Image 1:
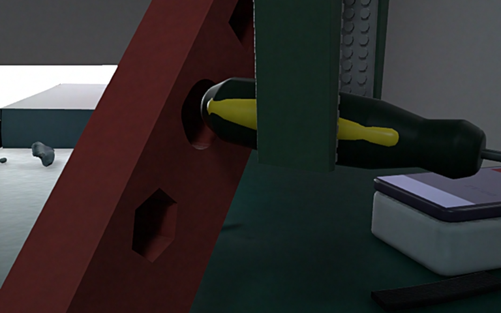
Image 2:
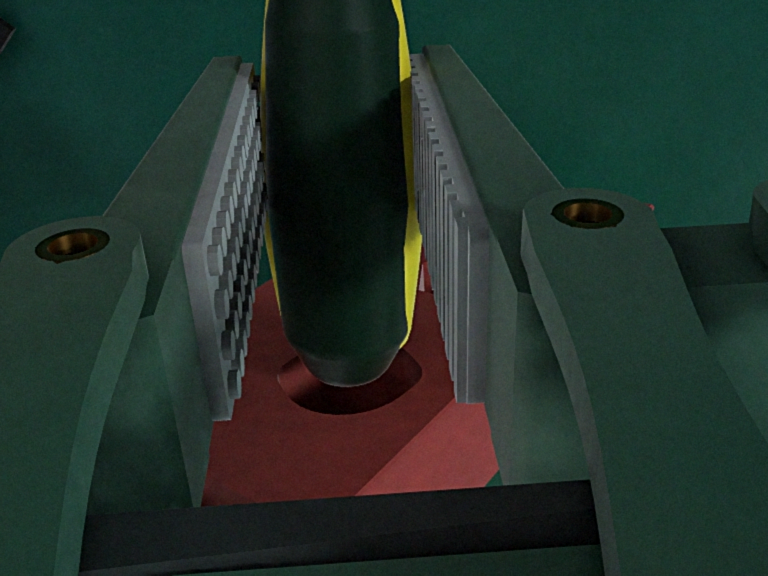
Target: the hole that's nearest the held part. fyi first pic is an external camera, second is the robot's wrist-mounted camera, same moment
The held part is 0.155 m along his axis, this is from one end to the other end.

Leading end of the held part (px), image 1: (209, 106)
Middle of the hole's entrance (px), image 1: (204, 114)
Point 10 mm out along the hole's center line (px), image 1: (227, 116)
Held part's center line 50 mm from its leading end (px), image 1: (336, 128)
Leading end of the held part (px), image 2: (348, 372)
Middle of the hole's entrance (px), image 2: (349, 373)
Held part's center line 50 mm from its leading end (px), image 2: (338, 105)
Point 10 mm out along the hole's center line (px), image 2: (343, 328)
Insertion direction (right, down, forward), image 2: [0.08, 0.87, 0.49]
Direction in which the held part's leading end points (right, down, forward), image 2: [0.01, 0.90, 0.44]
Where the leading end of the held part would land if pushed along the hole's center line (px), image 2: (349, 383)
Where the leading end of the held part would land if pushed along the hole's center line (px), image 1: (204, 105)
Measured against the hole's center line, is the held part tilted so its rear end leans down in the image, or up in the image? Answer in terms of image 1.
Down
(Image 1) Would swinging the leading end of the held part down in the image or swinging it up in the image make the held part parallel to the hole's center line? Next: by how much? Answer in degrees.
Down, 3°
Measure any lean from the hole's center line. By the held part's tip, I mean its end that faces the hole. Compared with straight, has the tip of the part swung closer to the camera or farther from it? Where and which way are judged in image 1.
farther
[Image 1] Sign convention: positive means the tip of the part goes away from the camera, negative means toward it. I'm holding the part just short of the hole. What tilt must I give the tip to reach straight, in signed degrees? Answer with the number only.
-3
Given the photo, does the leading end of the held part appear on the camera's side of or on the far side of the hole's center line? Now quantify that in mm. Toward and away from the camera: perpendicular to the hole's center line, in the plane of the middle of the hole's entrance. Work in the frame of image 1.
Camera's side, 1 mm
